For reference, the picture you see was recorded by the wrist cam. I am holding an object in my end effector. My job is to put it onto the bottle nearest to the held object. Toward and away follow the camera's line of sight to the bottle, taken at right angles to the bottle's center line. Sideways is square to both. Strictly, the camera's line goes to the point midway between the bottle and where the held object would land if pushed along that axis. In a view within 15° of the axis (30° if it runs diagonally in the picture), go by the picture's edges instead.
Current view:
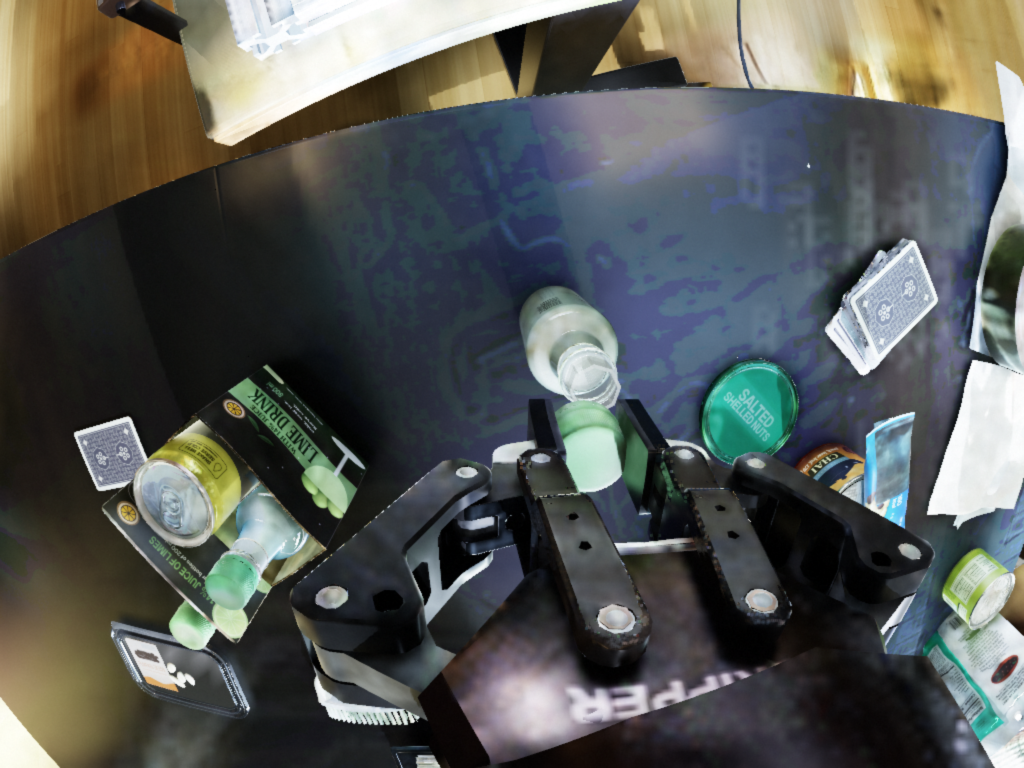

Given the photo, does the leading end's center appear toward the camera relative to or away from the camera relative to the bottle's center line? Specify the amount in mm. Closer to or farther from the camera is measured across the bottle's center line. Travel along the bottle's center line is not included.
Away, 0.9 mm
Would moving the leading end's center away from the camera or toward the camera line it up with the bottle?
Toward
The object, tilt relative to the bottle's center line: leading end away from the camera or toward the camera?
Toward
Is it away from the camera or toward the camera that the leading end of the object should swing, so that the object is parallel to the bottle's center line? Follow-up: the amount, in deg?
Away, 4°
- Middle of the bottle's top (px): [595, 389]
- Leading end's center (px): [581, 433]
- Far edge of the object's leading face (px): [595, 461]
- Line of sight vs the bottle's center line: 20°
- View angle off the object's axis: 29°
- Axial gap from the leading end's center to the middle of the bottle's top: 30.1 mm
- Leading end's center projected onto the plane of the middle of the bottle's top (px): [570, 404]
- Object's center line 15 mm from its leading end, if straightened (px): [588, 451]
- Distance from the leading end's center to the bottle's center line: 11.7 mm
